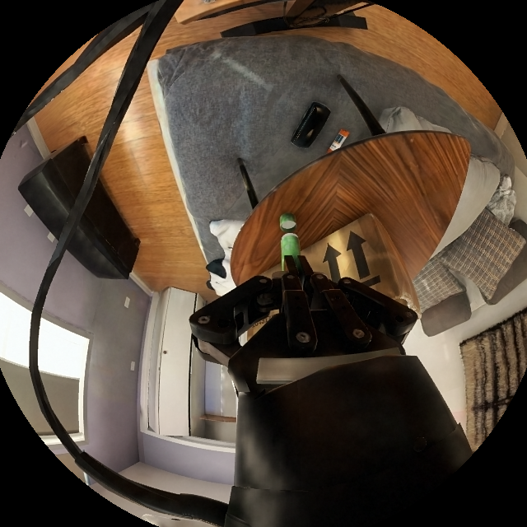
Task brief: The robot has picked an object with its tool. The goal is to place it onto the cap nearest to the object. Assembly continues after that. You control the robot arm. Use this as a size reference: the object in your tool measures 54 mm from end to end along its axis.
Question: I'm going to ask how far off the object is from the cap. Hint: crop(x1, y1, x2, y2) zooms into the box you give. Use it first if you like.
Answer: crop(200, 180, 300, 280)
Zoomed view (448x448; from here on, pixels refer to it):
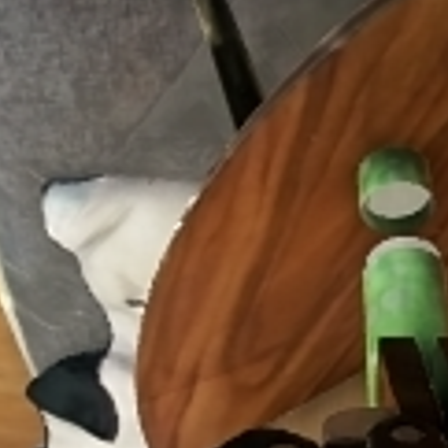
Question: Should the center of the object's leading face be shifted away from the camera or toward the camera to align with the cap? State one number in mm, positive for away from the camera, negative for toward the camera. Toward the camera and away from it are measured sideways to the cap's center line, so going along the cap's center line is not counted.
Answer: 8
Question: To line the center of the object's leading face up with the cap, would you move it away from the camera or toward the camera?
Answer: Away
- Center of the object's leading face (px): x=403, y=257
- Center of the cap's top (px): x=396, y=195
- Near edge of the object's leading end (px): x=400, y=233
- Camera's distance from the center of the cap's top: 21.9 cm
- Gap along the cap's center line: 27 mm
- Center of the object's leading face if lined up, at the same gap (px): x=406, y=278
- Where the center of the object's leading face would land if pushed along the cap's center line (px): x=393, y=173
